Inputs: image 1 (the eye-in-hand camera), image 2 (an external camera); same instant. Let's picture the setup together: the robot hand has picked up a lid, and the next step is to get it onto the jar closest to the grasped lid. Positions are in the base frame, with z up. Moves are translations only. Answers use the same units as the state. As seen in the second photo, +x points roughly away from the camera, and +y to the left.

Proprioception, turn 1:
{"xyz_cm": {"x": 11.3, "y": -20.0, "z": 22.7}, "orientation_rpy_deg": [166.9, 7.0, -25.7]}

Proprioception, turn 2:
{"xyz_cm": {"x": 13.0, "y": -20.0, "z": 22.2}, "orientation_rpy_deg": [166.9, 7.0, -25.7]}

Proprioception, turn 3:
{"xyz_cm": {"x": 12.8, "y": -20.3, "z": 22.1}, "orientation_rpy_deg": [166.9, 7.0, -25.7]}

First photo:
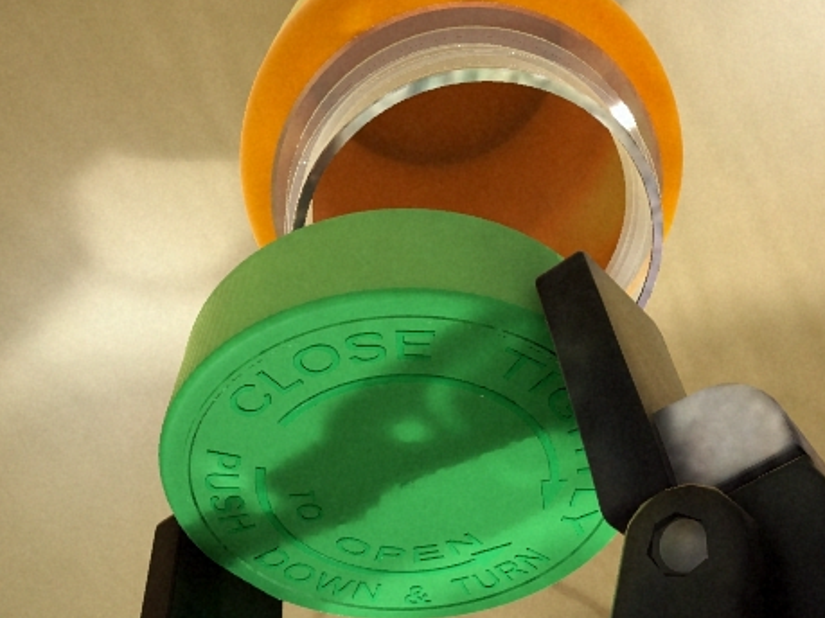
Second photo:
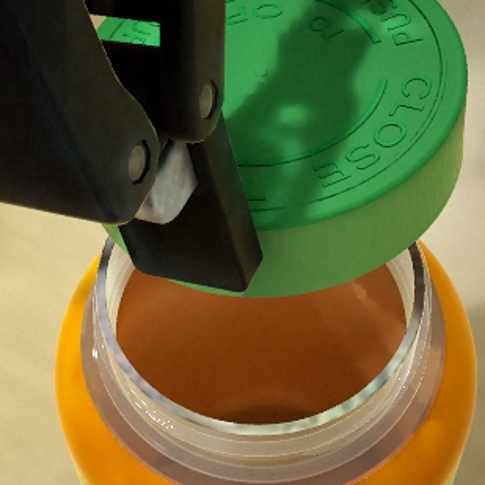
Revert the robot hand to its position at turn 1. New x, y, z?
{"x": 11.3, "y": -20.0, "z": 22.7}
